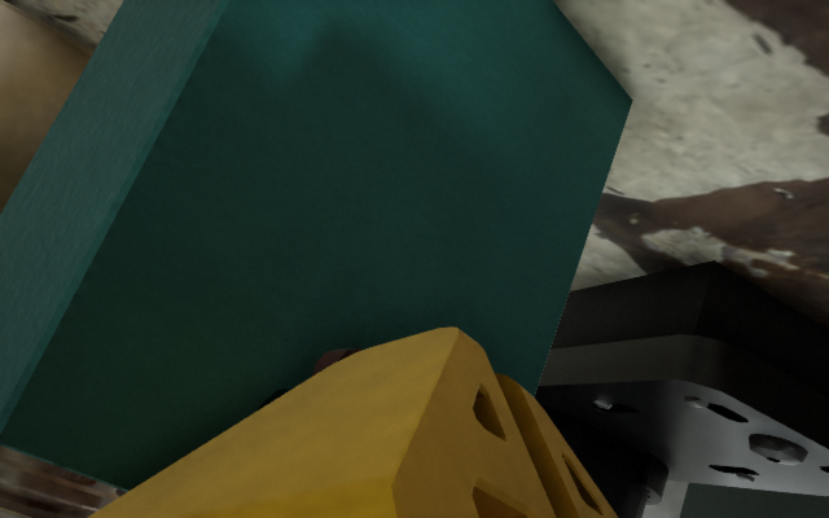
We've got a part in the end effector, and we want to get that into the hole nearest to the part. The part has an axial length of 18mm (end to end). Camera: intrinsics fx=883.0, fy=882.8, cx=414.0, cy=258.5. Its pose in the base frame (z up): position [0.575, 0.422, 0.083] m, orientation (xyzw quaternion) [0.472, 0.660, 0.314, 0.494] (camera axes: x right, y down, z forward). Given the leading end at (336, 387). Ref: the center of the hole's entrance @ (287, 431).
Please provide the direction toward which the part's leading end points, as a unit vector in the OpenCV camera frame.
[-0.80, 0.11, 0.59]

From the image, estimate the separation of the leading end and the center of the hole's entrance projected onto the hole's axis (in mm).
6 mm

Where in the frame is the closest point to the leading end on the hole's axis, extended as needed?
(320, 440)

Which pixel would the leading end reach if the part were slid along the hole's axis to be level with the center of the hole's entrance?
(303, 380)

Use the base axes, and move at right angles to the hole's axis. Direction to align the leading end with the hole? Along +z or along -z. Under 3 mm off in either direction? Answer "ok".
+z

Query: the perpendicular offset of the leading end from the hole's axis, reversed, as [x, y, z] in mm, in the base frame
[0.5, 0.5, 5.9]

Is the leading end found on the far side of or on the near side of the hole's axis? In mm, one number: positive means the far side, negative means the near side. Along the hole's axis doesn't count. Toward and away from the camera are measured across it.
0

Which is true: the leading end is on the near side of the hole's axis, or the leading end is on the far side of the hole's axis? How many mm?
0 mm

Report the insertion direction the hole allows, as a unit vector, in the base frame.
[0.72, -0.70, 0.00]

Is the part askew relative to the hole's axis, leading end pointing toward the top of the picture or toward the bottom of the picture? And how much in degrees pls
Down, 10°

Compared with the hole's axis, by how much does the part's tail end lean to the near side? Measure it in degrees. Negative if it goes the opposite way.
-7

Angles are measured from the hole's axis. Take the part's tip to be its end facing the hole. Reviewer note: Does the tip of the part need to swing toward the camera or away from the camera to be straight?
The tip needs to swing 7° away from the camera.

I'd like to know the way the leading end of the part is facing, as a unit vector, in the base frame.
[0.64, -0.74, 0.20]

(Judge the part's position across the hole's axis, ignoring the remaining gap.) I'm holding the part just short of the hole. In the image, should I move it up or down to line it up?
down
